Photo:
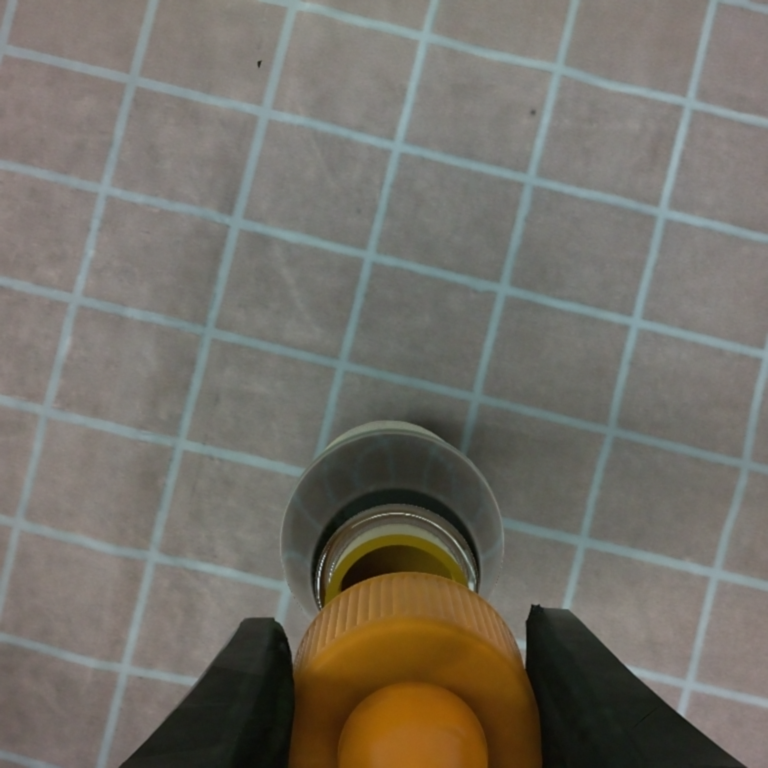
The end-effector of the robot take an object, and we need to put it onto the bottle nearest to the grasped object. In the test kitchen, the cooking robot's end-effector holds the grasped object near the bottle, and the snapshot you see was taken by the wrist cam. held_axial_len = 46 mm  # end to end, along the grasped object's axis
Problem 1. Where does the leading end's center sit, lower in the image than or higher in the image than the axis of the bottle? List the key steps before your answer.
Leading end at (408, 686), bottle at (398, 608)
Gap along the axis ≈ 32.6 mm
Pushed straight on, it lands at (401, 622)
Its miss has a component of 14.6 px toward the bottom of the picture
Scale that way ≈ 5.87 px/mm
Offset = 14.6 / 5.87 = 2.5 mm
So: Lower
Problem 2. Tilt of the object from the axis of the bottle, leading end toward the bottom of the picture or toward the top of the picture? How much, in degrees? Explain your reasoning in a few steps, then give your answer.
Leading end at (408, 686)
20 mm back along its center line: (414, 756)
If it were straight, that would be at (414, 746)
The difference has a component of 10.2 px toward the bottom of the picture
At about 9.07 px/mm, that's 10.2 / 9.07 = 1.1 mm
Its back end leans asin(1.1 / 20) = 3° that way, so its leading end points toward the top of the picture
So: Up, 3 degrees
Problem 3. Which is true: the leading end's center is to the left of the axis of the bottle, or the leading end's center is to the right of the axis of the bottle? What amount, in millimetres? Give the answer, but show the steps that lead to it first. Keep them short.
Leading end at (408, 686), bottle at (398, 608)
Gap along the axis ≈ 32.6 mm
Pushed straight on, it lands at (401, 622)
Its miss has a component of 3.4 px to the right
Scale that way ≈ 5.85 px/mm
Offset = 3.4 / 5.85 = 0.6 mm
So: Right, 0.6 mm
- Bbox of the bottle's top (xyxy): [324, 534, 472, 681]
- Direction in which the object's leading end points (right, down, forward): [-0.01, -0.04, 1.00]
